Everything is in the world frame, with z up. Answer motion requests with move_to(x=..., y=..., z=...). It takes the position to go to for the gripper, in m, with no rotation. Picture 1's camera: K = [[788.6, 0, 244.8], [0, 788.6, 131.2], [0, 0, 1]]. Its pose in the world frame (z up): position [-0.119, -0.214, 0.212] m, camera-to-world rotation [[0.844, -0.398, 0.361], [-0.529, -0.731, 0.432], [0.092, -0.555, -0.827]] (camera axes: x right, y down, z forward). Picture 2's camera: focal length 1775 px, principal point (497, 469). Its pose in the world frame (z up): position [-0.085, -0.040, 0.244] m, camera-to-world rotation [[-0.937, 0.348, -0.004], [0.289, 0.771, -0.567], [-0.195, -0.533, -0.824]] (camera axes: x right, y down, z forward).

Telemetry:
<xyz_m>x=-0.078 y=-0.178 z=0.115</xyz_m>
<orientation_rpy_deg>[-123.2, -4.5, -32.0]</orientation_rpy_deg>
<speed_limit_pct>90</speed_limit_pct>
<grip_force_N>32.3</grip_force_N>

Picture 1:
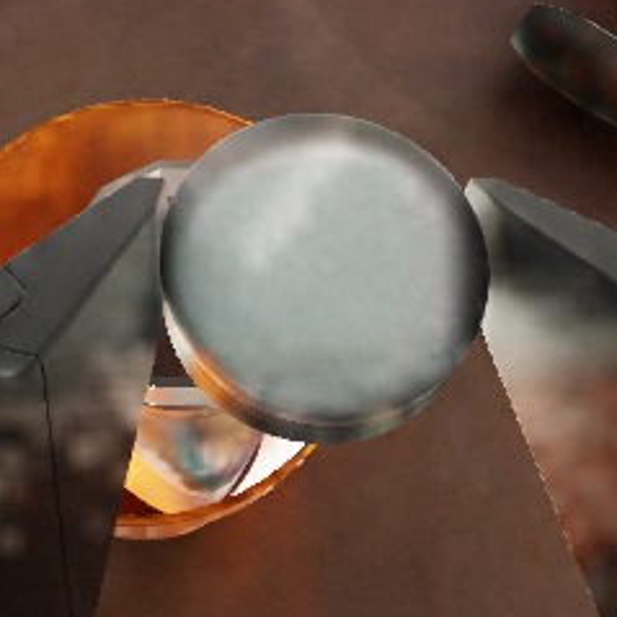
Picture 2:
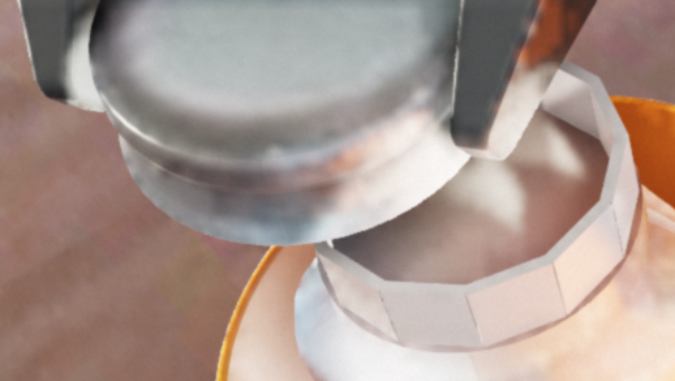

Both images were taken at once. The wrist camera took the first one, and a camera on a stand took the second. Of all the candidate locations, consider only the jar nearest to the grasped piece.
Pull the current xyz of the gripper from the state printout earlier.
x=-0.078 y=-0.178 z=0.115
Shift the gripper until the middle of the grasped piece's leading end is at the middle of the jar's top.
move_to(x=-0.091, y=-0.165, z=0.111)
